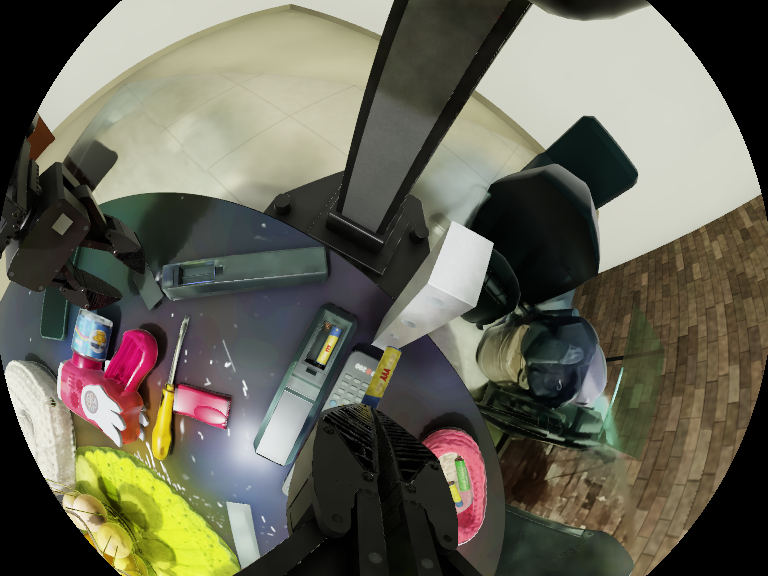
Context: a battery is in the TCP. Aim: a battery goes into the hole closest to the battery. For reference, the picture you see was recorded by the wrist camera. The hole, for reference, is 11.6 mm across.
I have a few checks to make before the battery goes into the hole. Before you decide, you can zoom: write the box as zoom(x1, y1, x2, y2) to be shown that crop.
zoom(330, 290, 460, 420)
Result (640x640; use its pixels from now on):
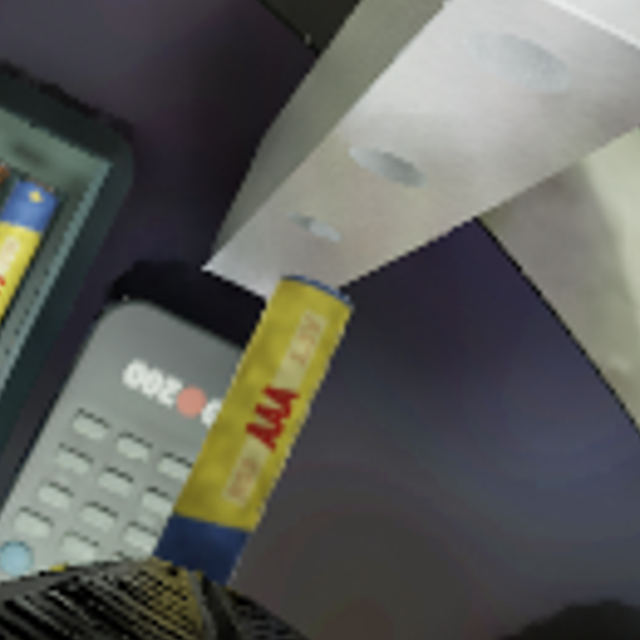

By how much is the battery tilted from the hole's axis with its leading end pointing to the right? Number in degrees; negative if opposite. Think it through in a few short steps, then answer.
Leading end at (318, 288)
30 mm back along its center line: (222, 498)
If it were straight, that would be at (222, 498)
The difference has a component of 0.4 px to the right
At about 7.96 px/mm, that's 0.4 / 7.96 = 0.1 mm
Its back end leans asin(0.1 / 30) = 0° that way
Final answer: 0

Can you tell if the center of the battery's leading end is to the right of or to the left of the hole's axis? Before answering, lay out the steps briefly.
Leading end at (318, 288), hole at (388, 167)
Gap along the axis ≈ 19.1 mm
Pushed straight in, it lands at (374, 160)
Its miss has a component of 15.9 px to the left
Scale that way ≈ 7.44 px/mm
Offset = 15.9 / 7.44 = 2.1 mm
Final answer: left

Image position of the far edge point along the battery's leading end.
(314, 296)

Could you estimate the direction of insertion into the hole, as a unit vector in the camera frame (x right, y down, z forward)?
[0.41, -0.84, 0.36]

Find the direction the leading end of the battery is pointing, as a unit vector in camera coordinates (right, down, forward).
[0.41, -0.83, 0.39]

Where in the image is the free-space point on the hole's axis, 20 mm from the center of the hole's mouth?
(330, 301)
